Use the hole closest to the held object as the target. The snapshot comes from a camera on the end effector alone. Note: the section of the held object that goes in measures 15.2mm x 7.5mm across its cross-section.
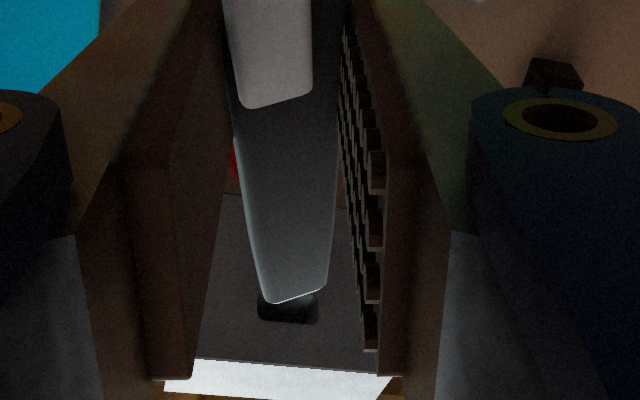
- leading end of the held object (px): [293, 285]
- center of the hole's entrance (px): [288, 307]
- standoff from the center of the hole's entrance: 30 mm
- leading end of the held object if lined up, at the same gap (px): [313, 247]
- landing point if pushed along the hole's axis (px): [269, 343]

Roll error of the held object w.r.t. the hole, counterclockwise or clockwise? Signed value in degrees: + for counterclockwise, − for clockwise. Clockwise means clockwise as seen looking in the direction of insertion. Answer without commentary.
+20

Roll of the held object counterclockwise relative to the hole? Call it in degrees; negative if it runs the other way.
+20

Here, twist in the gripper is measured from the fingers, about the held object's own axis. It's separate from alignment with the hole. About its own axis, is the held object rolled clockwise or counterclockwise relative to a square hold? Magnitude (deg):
18 degrees counterclockwise

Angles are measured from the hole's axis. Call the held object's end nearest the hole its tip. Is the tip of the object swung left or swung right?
It's swung right.

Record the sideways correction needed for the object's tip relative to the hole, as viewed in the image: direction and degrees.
Left, 7°

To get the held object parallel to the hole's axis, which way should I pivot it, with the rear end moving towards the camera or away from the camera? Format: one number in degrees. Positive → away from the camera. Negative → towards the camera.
+17

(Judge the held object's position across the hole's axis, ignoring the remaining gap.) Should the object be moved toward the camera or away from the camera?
away from the camera
